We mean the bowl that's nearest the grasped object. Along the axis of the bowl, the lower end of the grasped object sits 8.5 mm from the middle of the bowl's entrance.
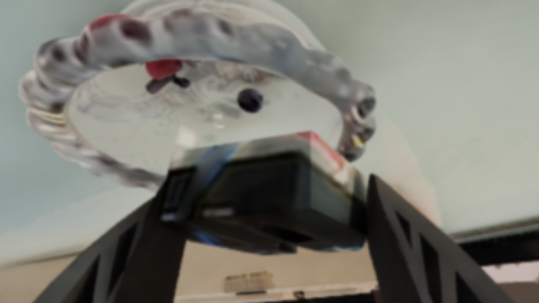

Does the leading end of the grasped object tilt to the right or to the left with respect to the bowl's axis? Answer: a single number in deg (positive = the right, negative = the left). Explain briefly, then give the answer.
Leading end at [280, 181]
10 mm back along its center line: [280, 215]
If it were straight, that would be at [281, 215]
The difference has a component of 1.4 px to the left
At about 3.66 px/mm, that's 1.4 / 3.66 = 0.4 mm
Its rear end leans asin(0.4 / 10) = 2° that way, so its leading end points to the right
Answer: 2
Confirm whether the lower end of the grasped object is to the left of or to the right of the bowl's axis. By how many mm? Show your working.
Leading end at [280, 181], bowl at [219, 154]
Gap along the axis ≈ 8.5 mm
Pushed straight in, it lands at [279, 154]
Its miss has a component of 59.7 px to the right
Scale that way ≈ 3.45 px/mm
Offset = 59.7 / 3.45 = 17.3 mm
Answer: right, 17.3 mm
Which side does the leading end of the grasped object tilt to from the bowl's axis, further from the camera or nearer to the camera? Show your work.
If it were straight, the grasped object would be seen about 70° from end-on
It's seen about 67° from end-on
Its rear end leans 70 - 67 = 3° nearer to the camera, so its leading end points further from the camera
Answer: further
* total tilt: 4 degrees
